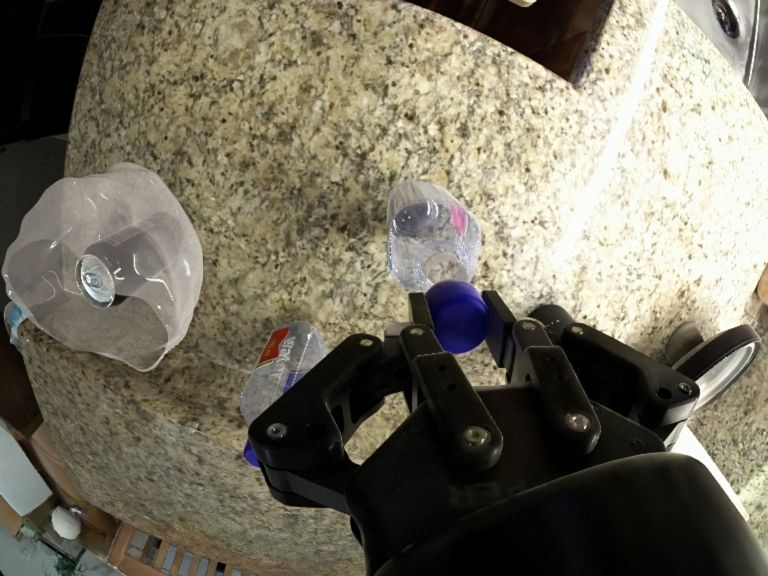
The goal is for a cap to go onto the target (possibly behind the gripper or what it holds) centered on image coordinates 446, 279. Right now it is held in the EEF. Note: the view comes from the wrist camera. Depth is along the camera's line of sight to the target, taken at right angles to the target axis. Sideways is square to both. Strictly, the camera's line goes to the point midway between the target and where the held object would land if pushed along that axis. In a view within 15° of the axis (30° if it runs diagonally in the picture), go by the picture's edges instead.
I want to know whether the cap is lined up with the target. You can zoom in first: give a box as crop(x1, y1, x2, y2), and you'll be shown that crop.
crop(390, 220, 520, 350)
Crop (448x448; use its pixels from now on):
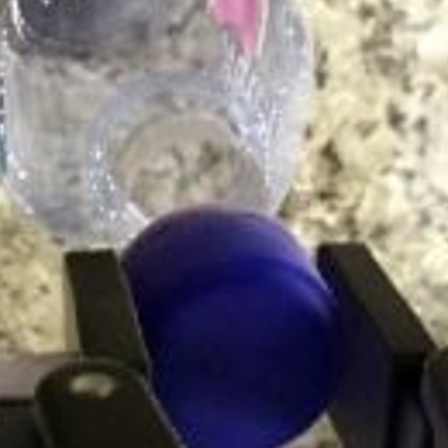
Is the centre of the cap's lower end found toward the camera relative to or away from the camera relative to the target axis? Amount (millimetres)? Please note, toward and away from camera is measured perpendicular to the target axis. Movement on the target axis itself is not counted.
4.3 mm away
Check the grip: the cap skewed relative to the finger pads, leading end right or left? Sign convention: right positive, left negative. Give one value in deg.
0
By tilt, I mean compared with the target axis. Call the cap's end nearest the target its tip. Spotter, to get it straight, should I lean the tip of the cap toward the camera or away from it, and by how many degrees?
Toward the camera, 4°
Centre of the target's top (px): (195, 204)
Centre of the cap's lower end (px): (210, 303)
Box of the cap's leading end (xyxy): [103, 201, 314, 397]
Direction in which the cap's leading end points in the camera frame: [0.00, -0.35, 0.94]
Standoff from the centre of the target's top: 23.5 mm
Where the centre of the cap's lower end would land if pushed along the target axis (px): (185, 234)
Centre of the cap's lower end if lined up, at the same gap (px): (222, 270)
